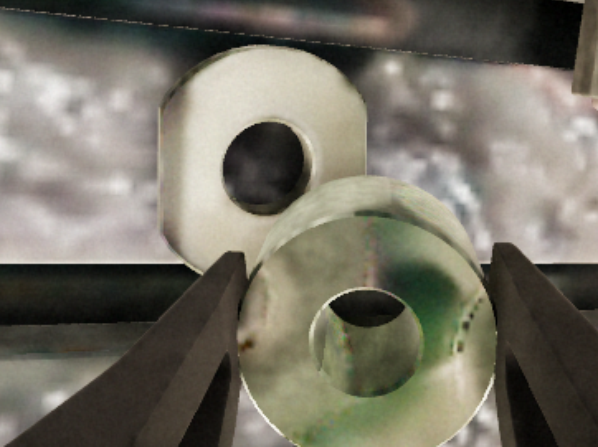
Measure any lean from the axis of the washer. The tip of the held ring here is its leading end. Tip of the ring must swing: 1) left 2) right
1

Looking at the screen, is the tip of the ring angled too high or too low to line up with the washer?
Too high

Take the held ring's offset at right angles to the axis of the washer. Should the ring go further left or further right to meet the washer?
left

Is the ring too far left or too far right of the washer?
right

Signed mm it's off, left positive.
-15.5 mm

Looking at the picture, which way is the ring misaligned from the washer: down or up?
Down

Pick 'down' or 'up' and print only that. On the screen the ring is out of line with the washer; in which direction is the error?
down

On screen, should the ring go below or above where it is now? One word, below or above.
above
